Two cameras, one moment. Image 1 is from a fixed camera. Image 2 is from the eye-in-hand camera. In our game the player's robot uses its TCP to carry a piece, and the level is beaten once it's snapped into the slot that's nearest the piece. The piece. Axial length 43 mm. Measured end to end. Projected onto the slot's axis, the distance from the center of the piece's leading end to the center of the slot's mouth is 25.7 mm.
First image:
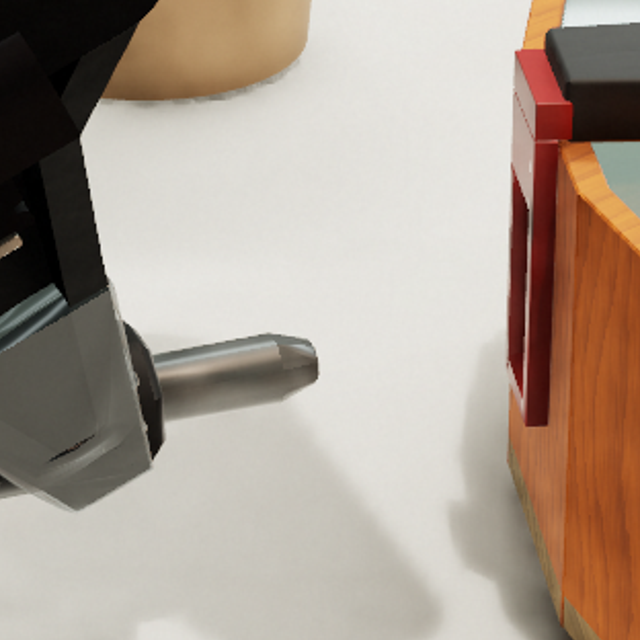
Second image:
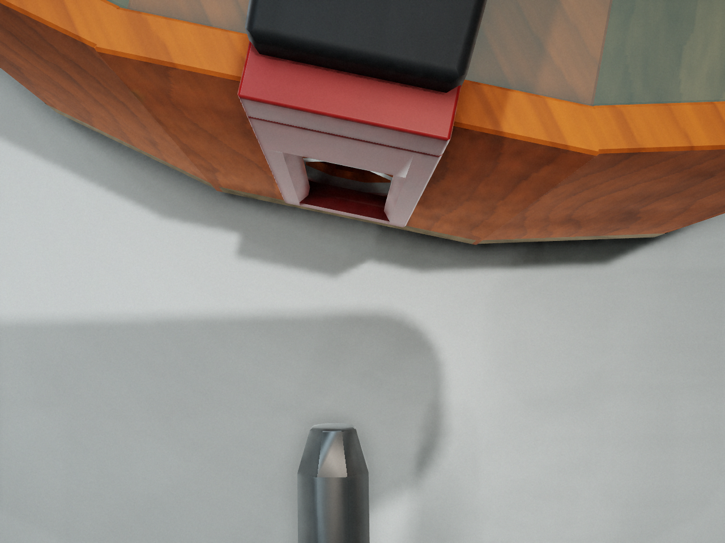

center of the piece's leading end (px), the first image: (313, 360)
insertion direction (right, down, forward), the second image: [0.20, -0.98, 0.09]
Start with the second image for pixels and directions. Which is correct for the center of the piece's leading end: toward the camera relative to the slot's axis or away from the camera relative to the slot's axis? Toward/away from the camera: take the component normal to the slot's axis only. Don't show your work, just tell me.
away
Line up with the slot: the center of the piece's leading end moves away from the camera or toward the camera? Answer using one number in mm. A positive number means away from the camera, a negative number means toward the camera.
-7
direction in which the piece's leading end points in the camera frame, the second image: [-0.02, -1.00, 0.06]
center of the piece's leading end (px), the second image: (332, 425)
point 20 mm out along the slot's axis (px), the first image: (356, 292)
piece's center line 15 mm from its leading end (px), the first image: (194, 383)
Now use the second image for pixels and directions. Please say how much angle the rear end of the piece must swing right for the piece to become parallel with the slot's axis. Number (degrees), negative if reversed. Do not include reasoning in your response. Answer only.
-12.2
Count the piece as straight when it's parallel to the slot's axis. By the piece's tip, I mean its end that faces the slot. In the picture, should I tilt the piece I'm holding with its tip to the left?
No
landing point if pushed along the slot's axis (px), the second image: (376, 208)
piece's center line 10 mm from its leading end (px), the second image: (333, 514)
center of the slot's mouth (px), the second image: (343, 190)
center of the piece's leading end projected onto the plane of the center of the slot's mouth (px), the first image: (523, 348)
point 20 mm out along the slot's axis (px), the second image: (306, 372)
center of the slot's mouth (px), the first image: (518, 283)
